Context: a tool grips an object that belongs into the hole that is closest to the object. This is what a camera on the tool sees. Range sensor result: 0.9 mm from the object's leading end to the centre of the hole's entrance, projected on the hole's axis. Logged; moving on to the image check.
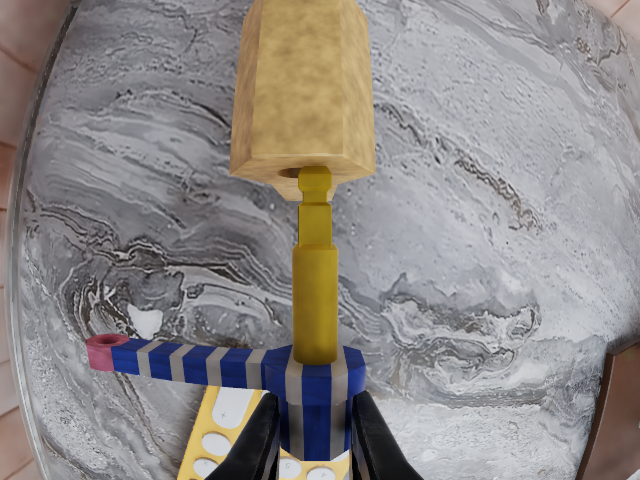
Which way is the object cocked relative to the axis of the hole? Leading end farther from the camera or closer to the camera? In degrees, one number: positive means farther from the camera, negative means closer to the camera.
-1
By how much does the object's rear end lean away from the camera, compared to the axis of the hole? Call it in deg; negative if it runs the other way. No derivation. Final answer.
1
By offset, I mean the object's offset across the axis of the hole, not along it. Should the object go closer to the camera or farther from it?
Farther
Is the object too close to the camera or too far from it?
Too close
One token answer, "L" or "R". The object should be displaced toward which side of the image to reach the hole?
L
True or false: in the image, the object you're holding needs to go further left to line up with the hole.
True
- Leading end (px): (315,168)
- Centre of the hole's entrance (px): (301,173)
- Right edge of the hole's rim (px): (326,173)
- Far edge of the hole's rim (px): (301,178)
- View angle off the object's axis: 77°
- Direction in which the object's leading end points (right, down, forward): [0.00, -1.00, 0.00]
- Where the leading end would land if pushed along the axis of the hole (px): (315,165)
